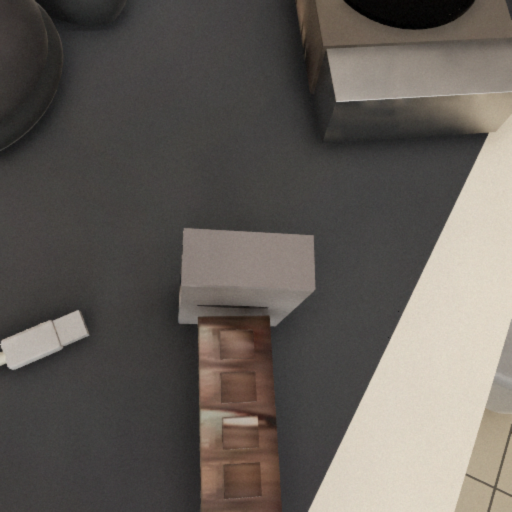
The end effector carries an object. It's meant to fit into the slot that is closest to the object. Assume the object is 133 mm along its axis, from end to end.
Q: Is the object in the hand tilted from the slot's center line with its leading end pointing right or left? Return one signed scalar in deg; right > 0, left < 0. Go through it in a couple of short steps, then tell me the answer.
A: Leading end at (234, 316)
50 mm back along its center line: (239, 453)
If it were straight, that would be at (231, 453)
The difference has a component of 7.5 px right
At about 2.8 px/mm, that's 7.5 / 2.8 = 2.7 mm
Its rear end leans asin(2.7 / 50) = 3° that way, so its leading end points left
Answer: -3

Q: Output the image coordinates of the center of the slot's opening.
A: (234, 306)

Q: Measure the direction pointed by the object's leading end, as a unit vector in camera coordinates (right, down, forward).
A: [-0.05, -0.94, 0.33]

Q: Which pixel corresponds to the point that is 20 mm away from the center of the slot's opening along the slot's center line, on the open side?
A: (233, 358)

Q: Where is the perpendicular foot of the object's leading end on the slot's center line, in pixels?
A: (233, 316)

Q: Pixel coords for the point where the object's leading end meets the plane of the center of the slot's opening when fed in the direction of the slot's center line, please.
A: (234, 306)
